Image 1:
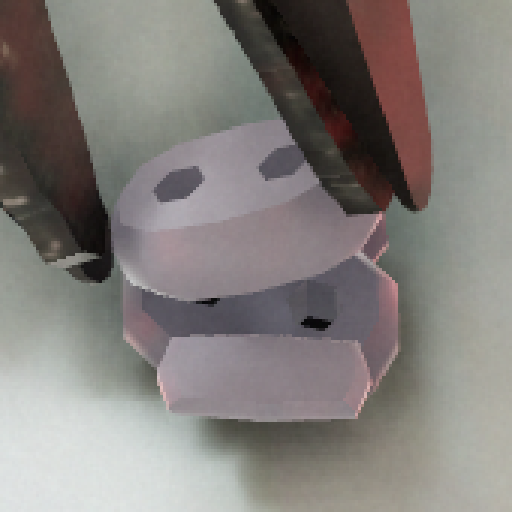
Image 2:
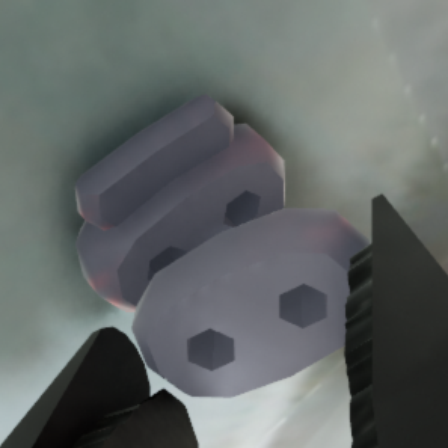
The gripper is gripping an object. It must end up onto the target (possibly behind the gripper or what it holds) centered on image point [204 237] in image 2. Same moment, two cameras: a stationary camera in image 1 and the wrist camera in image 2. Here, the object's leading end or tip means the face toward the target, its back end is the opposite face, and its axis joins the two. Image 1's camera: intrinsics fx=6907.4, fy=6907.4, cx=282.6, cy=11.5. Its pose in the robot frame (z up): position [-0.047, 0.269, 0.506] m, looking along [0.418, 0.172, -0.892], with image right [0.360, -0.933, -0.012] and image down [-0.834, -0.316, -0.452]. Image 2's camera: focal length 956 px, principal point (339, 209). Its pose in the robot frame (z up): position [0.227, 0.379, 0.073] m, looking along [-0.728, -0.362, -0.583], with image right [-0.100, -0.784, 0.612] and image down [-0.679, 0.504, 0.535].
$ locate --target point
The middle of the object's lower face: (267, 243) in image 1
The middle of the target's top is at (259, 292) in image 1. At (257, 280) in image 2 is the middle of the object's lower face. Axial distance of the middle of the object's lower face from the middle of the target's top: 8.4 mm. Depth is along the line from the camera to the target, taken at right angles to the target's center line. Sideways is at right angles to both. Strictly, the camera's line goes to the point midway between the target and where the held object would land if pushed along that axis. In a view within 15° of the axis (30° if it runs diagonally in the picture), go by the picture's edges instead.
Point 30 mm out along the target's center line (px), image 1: (253, 124)
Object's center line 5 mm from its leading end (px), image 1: (242, 194)
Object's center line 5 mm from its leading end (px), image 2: (257, 313)
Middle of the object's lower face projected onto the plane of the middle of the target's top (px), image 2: (208, 230)
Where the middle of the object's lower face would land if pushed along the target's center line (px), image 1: (268, 288)

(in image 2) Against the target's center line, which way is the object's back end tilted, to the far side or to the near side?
Near side

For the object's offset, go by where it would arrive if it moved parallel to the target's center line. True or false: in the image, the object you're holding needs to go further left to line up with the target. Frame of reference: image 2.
True

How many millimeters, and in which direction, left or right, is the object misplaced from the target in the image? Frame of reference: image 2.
1 mm, right

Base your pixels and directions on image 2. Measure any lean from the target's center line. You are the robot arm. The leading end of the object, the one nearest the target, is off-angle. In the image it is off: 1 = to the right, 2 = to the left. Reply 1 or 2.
1

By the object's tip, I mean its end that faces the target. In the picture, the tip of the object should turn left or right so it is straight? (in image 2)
left

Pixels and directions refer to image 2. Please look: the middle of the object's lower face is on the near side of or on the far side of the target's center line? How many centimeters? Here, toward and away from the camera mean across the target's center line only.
0.0 cm
